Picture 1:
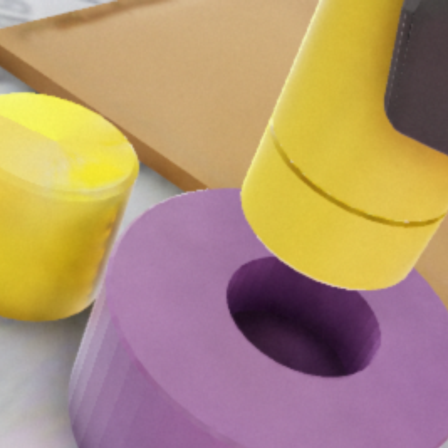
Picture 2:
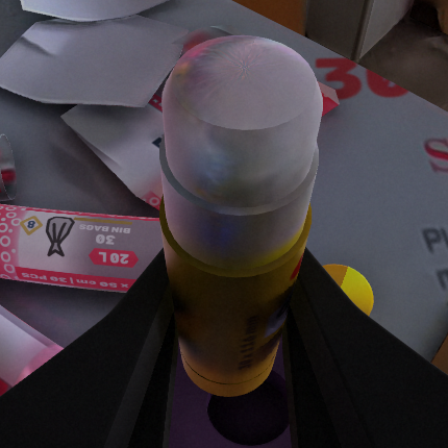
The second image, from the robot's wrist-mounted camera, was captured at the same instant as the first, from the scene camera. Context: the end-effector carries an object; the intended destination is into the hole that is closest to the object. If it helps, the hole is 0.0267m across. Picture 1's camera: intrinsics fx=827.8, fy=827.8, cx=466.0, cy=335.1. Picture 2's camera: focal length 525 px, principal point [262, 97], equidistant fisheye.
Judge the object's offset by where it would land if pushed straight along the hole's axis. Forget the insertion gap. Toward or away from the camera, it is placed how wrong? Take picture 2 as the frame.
Too far away from the camera

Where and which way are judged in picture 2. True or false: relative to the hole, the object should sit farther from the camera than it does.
False

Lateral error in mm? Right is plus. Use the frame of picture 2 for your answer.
-8.7 mm

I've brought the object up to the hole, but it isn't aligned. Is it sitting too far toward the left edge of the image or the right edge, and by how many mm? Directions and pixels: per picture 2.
The left edge, 8.7 mm
